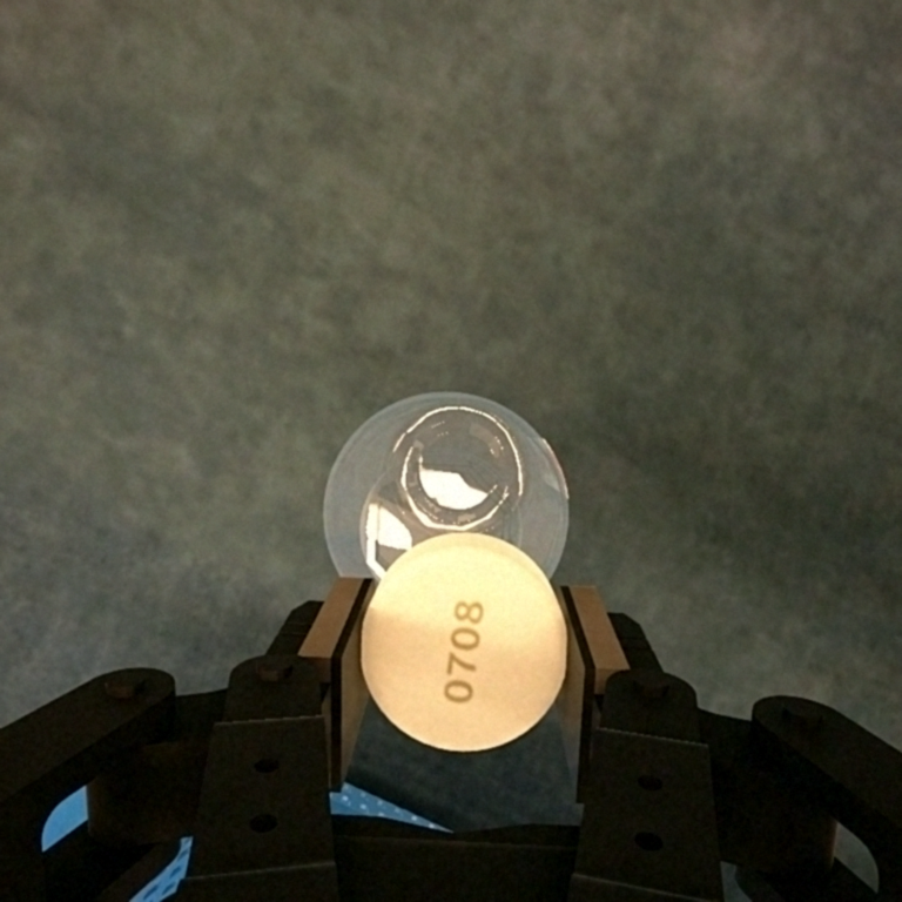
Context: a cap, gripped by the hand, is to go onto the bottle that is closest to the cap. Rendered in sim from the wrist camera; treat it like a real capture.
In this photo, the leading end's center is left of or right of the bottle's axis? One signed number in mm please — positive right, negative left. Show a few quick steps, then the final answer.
Leading end at (464, 624), bottle at (439, 537)
Gap along the axis ≈ 7.7 mm
Pushed straight on, it lands at (465, 614)
Its miss has a component of 26.0 px right
Scale that way ≈ 5.0 px/mm
Offset = 26.0 / 5.0 = 5.2 mm
Final answer: 5.2
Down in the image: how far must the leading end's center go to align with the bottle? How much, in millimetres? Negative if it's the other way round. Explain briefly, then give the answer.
Leading end at (464, 624), bottle at (439, 537)
Gap along the axis ≈ 7.7 mm
Pushed straight on, it lands at (465, 614)
Its miss has a component of 76.7 px down in the image
Scale that way ≈ 4.96 px/mm
Offset = 76.7 / 4.96 = 15.5 mm
Final answer: -15.5
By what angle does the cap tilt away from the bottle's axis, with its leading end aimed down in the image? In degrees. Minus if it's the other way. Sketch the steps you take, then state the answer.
Leading end at (464, 624)
10 mm back along its center line: (464, 640)
If it were straight, that would be at (463, 639)
The difference has a component of 1.2 px down in the image
At about 5.53 px/mm, that's 1.2 / 5.53 = 0.2 mm
Its tail end leans asin(0.2 / 10) = 1° that way, so its leading end points up in the image
Final answer: -1
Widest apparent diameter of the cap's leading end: 188 px
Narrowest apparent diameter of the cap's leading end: 183 px
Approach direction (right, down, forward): [0.03, -0.05, 1.00]
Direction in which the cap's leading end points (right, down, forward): [0.03, -0.07, 1.00]
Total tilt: 1°
